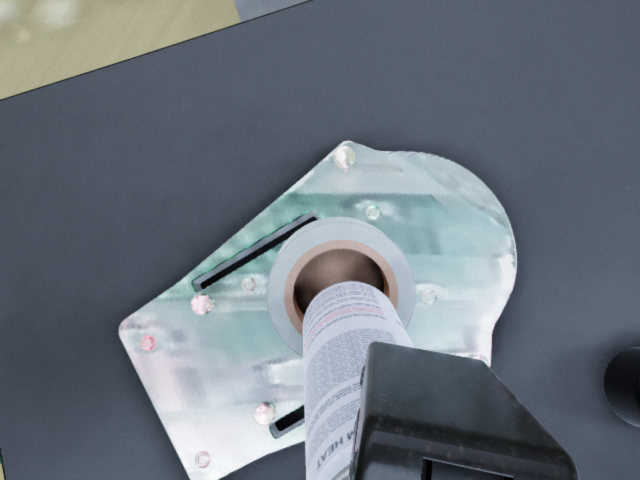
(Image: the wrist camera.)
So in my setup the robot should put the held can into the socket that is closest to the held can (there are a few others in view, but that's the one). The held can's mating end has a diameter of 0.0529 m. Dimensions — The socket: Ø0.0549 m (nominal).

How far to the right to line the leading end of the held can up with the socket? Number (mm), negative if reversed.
-1

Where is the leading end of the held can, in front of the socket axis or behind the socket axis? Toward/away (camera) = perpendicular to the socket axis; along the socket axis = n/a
Behind

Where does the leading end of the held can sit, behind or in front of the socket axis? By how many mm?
Behind, 16 mm

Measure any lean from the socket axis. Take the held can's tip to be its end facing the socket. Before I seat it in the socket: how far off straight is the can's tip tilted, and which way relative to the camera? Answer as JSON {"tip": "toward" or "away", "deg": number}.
{"tip": "toward", "deg": 6}

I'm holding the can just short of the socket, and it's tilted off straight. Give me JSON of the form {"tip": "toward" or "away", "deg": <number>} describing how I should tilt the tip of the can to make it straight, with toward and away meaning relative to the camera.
{"tip": "away", "deg": 6}
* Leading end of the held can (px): (349, 323)
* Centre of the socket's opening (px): (341, 296)
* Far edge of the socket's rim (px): (352, 341)
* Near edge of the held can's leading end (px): (338, 281)
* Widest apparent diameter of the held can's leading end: 92 px
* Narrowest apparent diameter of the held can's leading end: 84 px
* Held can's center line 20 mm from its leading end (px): (353, 339)
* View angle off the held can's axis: 24 degrees
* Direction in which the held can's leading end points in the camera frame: [-0.04, -0.24, 0.97]
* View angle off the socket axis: 15 degrees
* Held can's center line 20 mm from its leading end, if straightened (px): (352, 335)
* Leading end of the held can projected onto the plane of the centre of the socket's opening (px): (348, 321)
